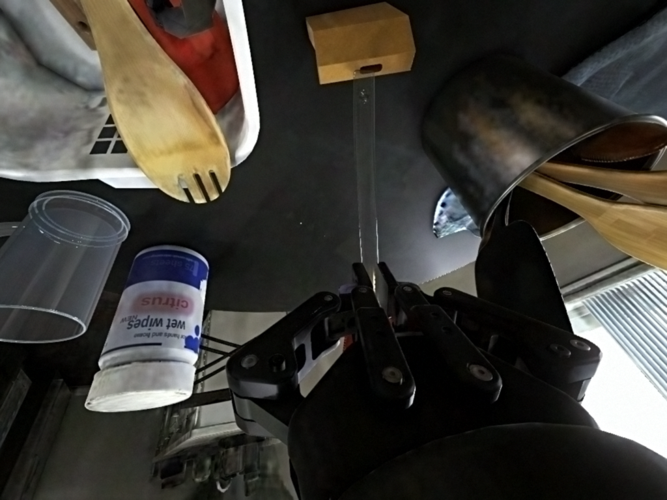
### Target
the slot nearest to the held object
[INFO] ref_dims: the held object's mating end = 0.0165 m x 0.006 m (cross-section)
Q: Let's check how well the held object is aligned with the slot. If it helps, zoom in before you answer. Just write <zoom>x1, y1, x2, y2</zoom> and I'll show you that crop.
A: <zoom>310, 40, 410, 140</zoom>
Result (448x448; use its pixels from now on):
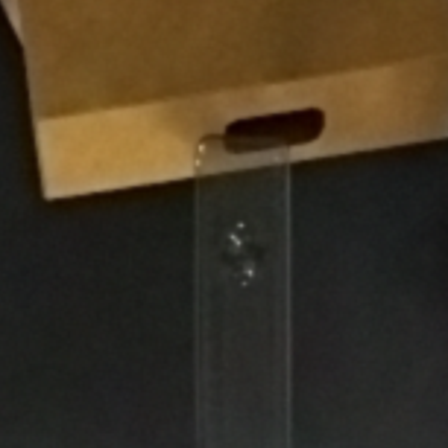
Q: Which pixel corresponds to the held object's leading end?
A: [242, 144]
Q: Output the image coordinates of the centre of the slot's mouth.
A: [273, 131]
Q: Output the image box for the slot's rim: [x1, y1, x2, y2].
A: [222, 108, 324, 153]
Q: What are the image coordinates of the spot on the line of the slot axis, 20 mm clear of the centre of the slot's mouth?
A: [290, 234]
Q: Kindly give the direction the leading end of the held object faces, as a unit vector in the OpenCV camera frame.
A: [-0.01, -0.99, 0.10]
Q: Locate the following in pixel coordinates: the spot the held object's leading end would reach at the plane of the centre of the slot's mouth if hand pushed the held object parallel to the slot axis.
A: [241, 137]
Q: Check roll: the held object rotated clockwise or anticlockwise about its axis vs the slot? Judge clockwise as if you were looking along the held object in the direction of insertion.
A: Clockwise
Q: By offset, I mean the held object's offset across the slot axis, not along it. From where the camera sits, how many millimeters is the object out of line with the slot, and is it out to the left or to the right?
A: 5 mm, to the left
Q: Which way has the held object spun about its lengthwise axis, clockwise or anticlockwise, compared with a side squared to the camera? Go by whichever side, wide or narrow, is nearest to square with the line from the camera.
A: Clockwise
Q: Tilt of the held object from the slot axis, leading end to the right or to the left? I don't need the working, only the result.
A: Right
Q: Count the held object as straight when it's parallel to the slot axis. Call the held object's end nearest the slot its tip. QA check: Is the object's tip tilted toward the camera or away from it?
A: The tip is tilted 2° toward the camera.
